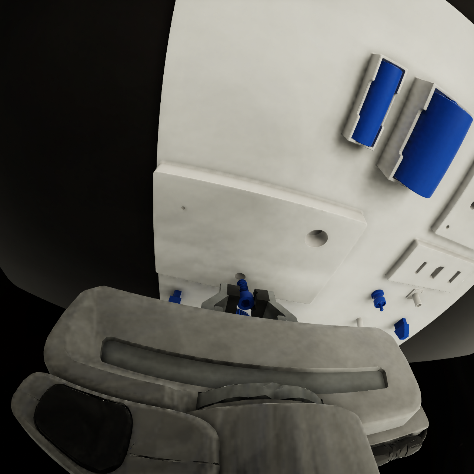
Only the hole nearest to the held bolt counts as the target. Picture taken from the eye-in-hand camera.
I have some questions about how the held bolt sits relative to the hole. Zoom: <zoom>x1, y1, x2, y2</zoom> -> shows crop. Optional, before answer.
<zoom>190, 240, 290, 340</zoom>
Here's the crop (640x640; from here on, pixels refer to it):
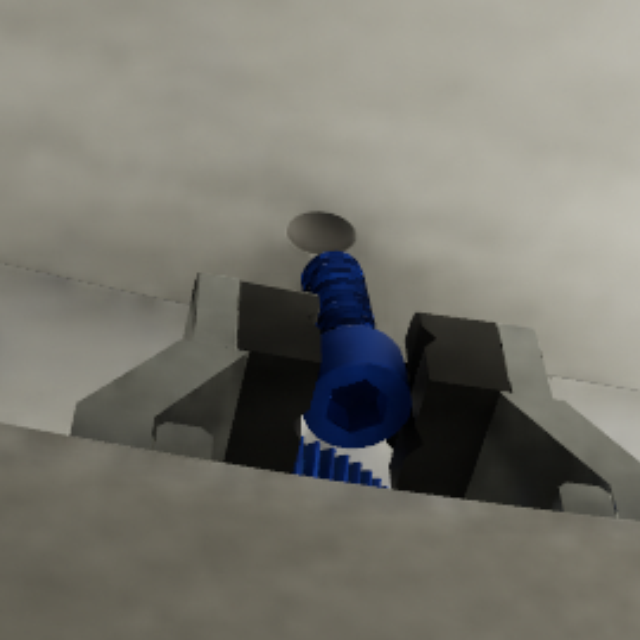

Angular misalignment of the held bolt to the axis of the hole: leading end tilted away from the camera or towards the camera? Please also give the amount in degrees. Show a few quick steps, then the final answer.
If it were straight, the held bolt would be seen about 53° from end-on
It's seen about 33° from end-on
Its rear end leans 53 - 33 = 20° towards the camera, so its leading end points away from the camera
=> Away, 20 deg

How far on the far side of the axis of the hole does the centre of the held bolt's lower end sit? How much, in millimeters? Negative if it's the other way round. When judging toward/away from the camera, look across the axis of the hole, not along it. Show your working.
Leading end at (332, 277), hole at (320, 234)
Gap along the axis ≈ 6.5 mm
Pushed straight in, it lands at (336, 239)
Its miss has a component of 2.6 px away from the camera
Scale that way ≈ 4.67 px/mm
Offset = 2.6 / 4.67 = 0.6 mm
=> 0.6

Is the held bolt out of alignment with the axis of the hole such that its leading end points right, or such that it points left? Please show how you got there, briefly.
Leading end at (332, 277)
20 mm back along its center line: (350, 367)
If it were straight, that would be at (318, 406)
The difference has a component of 26.7 px right
At about 8.28 px/mm, that's 26.7 / 8.28 = 3.2 mm
Its rear end leans asin(3.2 / 20) = 9° that way, so its leading end points left
=> Left

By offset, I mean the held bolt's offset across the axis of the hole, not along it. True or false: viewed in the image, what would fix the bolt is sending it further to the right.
False

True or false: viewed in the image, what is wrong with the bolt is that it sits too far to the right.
True
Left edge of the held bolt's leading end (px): (300, 276)
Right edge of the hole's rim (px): (354, 238)
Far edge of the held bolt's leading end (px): (331, 304)
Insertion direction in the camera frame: [0.10, -0.67, 0.74]
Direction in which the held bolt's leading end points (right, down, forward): [-0.09, -0.37, 0.92]
